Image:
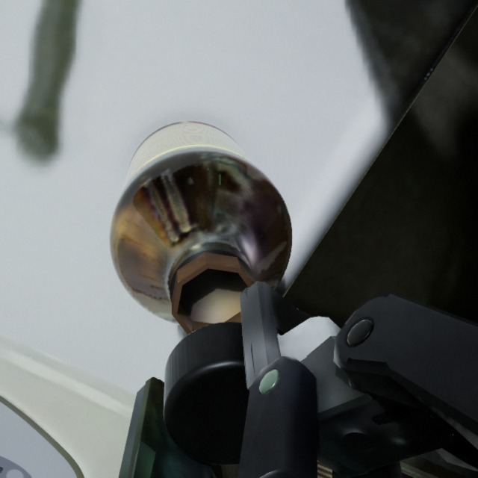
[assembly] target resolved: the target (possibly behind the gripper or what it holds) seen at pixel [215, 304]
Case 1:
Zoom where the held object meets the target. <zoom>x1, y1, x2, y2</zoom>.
<zoom>110, 200, 370, 460</zoom>
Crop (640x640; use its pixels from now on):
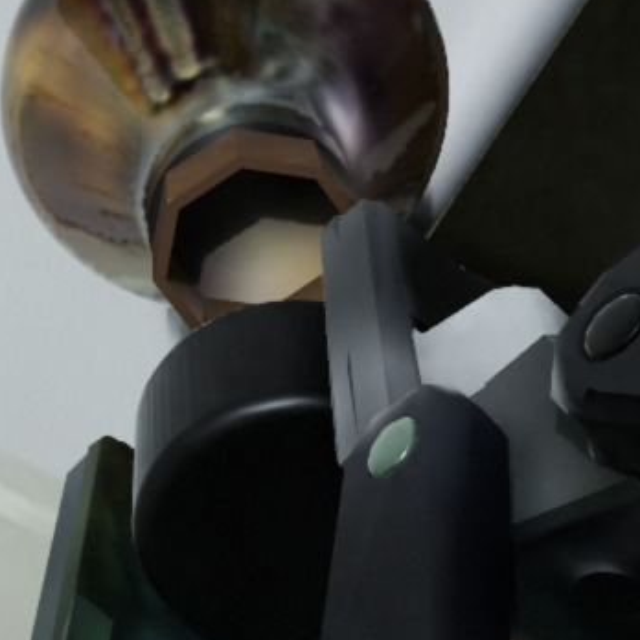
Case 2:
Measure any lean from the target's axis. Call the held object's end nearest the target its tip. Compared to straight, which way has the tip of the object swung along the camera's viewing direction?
Toward the camera
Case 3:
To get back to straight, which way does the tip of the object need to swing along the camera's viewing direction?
Away from the camera
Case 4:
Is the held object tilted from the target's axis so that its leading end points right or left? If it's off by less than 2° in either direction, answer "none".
Right
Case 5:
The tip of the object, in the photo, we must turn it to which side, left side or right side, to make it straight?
left
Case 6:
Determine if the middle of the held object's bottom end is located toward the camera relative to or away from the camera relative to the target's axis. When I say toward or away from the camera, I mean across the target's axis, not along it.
Away
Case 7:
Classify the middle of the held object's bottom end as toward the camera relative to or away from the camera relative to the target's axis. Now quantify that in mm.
7.6 mm away
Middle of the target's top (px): (261, 257)
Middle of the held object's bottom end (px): (291, 428)
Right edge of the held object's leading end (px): (443, 401)
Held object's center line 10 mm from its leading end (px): (296, 496)
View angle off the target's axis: 24°
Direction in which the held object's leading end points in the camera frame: [-0.07, -0.42, 0.90]
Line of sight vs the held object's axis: 39°
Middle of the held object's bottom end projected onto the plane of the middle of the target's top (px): (268, 316)
